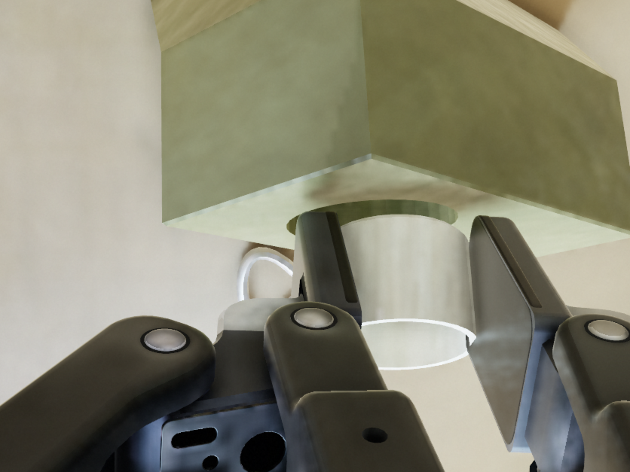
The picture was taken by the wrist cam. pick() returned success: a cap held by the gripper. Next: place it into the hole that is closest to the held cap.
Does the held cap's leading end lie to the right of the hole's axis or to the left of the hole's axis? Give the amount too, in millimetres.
3.6 mm right
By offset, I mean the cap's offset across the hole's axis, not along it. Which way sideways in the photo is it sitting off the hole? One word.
right
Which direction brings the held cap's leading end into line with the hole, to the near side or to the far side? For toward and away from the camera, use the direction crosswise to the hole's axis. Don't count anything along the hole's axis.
far side
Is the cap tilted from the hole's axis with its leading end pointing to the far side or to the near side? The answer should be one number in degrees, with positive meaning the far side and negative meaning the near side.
+11
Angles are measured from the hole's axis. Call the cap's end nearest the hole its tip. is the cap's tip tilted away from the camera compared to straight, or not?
yes
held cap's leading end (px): (393, 244)
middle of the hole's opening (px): (371, 223)
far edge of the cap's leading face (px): (394, 273)
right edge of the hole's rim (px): (458, 217)
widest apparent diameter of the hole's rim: 172 px
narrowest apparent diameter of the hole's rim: 42 px
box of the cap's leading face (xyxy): [319, 211, 468, 273]
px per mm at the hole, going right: 5.4
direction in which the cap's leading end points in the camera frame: [0.01, -0.88, 0.48]
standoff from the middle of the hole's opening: 6.5 mm
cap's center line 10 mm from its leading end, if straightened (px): (397, 300)
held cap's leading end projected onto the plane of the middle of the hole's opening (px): (390, 208)
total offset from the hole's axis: 10.3 mm
